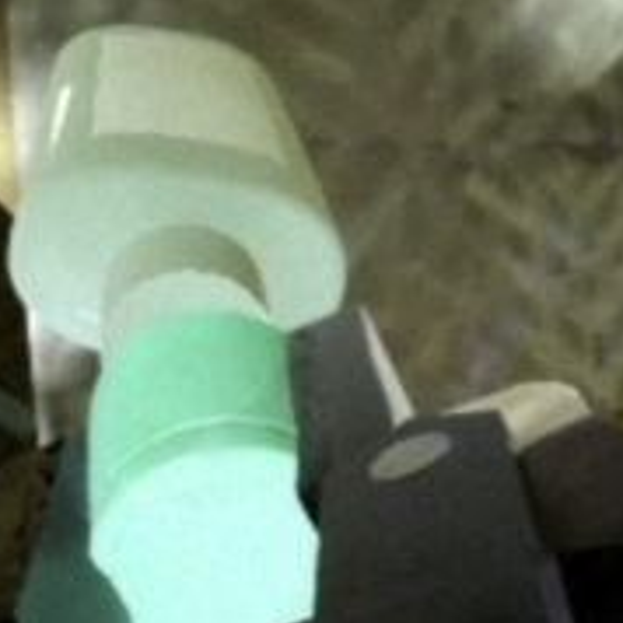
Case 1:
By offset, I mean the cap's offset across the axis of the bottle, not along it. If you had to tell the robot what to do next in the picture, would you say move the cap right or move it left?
I'd say move it left.
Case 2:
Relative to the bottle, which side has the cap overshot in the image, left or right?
Right
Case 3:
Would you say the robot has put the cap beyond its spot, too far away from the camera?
Yes
